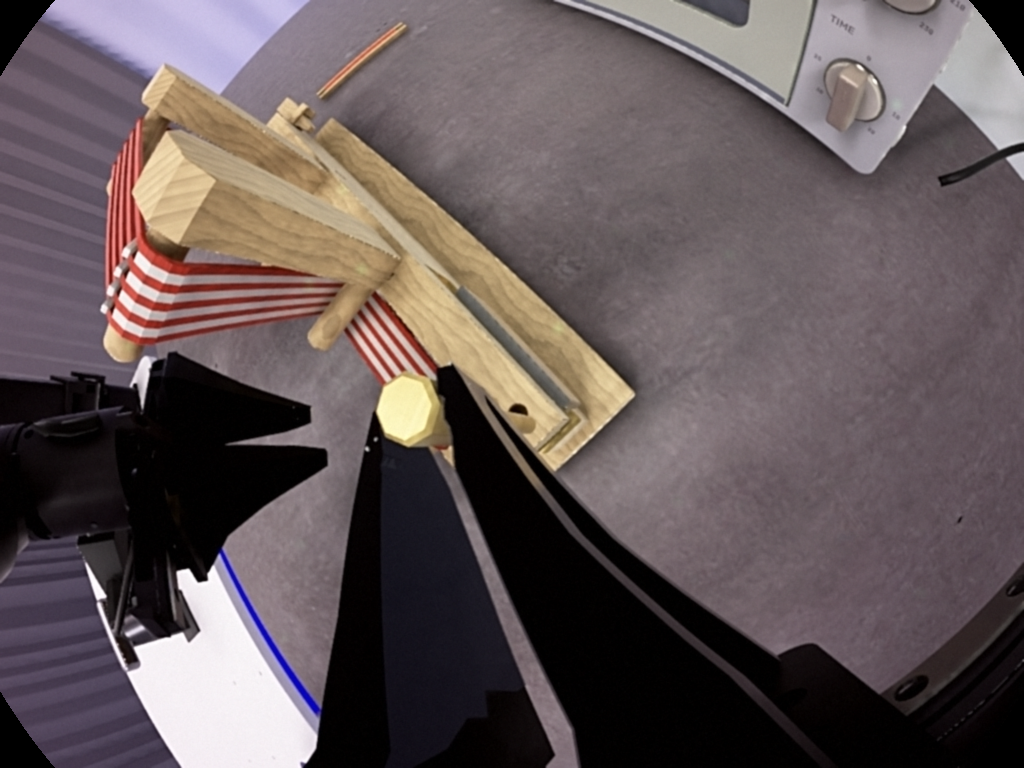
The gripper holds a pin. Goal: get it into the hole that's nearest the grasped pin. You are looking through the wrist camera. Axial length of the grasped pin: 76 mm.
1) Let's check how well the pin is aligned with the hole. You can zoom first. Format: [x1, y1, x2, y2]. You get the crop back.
[480, 380, 580, 480]
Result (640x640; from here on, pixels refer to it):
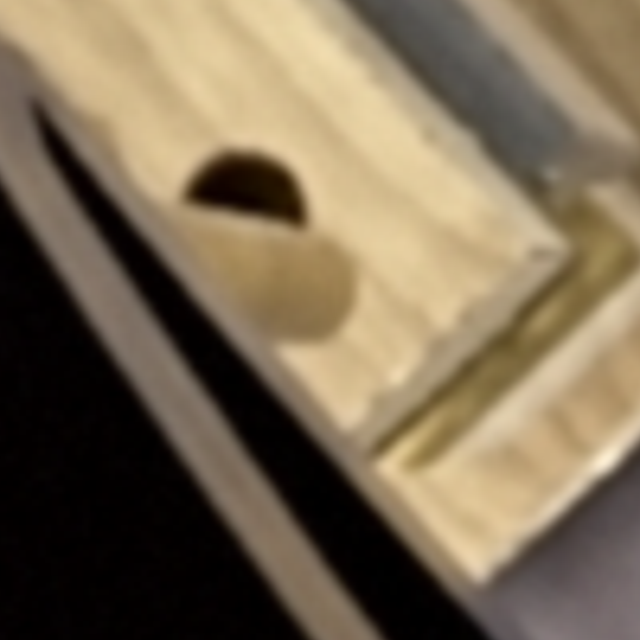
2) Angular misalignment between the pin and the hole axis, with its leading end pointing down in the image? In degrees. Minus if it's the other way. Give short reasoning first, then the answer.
Leading end at [308, 290]
10 mm back along its center line: [253, 282]
If it were straight, that would be at [248, 290]
The difference has a component of 7.7 px up in the image
At about 20.7 px/mm, that's 7.7 / 20.7 = 0.4 mm
Its rear end leans asin(0.4 / 10) = 2° that way, so its leading end points down in the image
Answer: 2
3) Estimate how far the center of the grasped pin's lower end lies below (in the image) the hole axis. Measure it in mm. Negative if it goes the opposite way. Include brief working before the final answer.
Leading end at [308, 290], hole at [242, 215]
Gap along the axis ≈ 10.8 mm
Pushed straight in, it lands at [363, 289]
Its miss has a component of 68.8 px down in the image
Scale that way ≈ 17.78 px/mm
Offset = 68.8 / 17.78 = 3.9 mm
Answer: 3.9
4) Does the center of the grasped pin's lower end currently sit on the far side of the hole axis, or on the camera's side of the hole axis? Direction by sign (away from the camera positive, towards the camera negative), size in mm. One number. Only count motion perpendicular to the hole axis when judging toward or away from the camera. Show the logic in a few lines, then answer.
Leading end at [308, 290], hole at [242, 215]
Gap along the axis ≈ 10.8 mm
Pushed straight in, it lands at [363, 289]
Its miss has a component of 124.4 px towards the camera
Scale that way ≈ 17.03 px/mm
Offset = 124.4 / 17.03 = 7.3 mm
Answer: -7.3
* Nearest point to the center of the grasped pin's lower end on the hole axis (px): [178, 210]
